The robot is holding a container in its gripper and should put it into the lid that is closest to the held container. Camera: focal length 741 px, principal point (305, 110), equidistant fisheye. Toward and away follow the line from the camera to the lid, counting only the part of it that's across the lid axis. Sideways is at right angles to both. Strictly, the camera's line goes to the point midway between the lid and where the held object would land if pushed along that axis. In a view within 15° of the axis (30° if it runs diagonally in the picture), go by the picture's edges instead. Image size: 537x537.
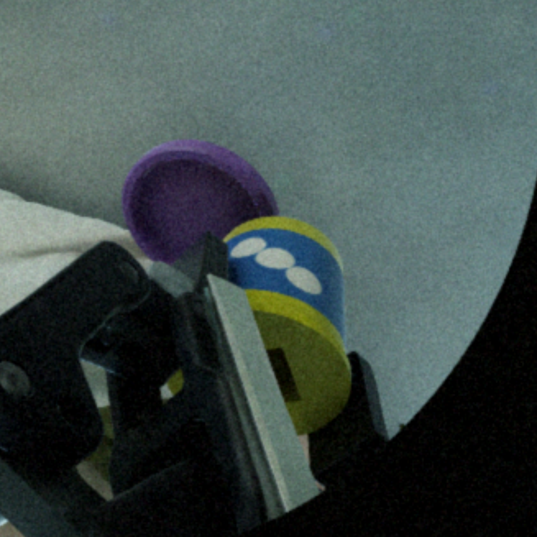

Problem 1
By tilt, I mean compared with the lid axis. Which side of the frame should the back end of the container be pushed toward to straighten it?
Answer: Left
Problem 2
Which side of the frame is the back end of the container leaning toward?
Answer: Right
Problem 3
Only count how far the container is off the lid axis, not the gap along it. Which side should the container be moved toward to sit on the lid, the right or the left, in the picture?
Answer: left
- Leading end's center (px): (280, 266)
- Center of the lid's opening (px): (195, 221)
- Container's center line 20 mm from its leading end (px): (271, 308)
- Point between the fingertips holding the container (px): (267, 316)
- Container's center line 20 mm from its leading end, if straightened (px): (261, 305)
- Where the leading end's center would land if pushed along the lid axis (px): (284, 257)
